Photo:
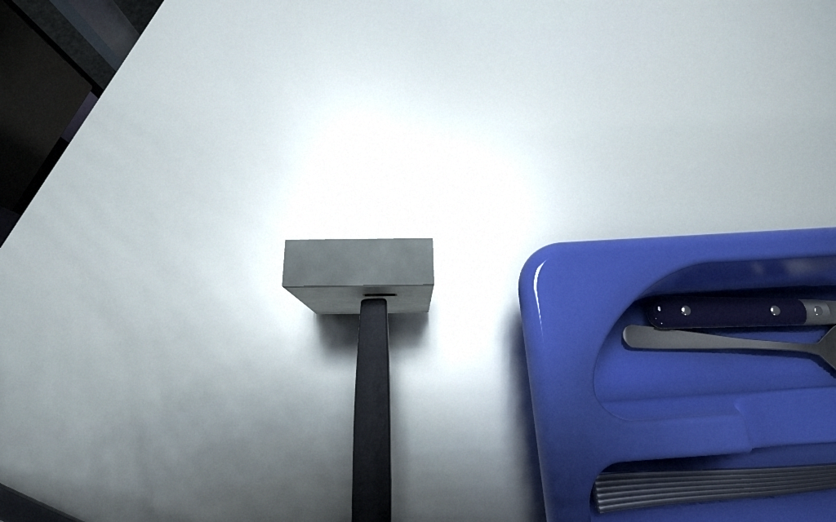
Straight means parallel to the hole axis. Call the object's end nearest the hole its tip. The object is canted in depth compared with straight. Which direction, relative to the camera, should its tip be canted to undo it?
Toward the camera
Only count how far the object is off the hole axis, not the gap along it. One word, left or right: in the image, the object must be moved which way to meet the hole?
right
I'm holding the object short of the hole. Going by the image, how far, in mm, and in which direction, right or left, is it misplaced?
2.2 mm, left
